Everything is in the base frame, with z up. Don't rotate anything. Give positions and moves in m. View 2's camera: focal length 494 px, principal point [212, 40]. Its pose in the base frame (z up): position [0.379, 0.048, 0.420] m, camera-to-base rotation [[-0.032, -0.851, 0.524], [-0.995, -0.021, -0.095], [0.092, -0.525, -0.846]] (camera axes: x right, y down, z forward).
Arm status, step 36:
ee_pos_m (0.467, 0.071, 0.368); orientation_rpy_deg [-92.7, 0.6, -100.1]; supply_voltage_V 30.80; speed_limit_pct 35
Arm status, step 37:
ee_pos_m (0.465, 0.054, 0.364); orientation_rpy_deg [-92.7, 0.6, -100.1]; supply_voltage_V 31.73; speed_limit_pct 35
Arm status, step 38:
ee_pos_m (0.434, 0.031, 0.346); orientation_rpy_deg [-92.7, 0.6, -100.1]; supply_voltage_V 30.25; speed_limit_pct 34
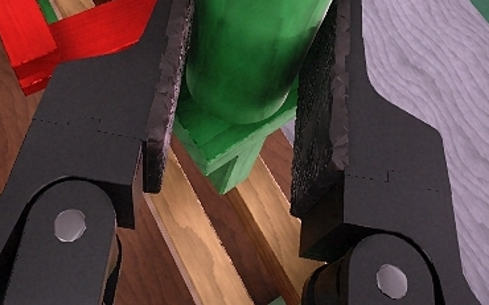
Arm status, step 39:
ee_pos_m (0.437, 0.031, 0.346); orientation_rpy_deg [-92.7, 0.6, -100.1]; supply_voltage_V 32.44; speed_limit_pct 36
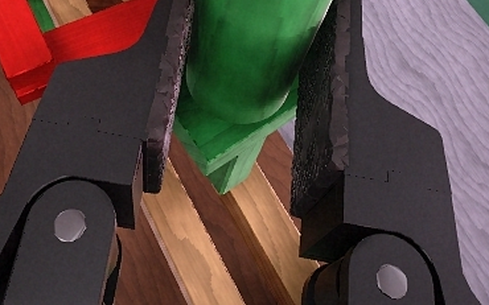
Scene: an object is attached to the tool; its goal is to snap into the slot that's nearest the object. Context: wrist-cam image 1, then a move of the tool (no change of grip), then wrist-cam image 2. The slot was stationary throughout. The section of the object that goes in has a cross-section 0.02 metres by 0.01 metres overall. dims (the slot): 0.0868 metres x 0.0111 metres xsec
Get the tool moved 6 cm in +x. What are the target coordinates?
(0.497, 0.031, 0.346)
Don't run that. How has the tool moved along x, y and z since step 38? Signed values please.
(0.003, 0.000, 0.000)
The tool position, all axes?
(0.437, 0.031, 0.346)
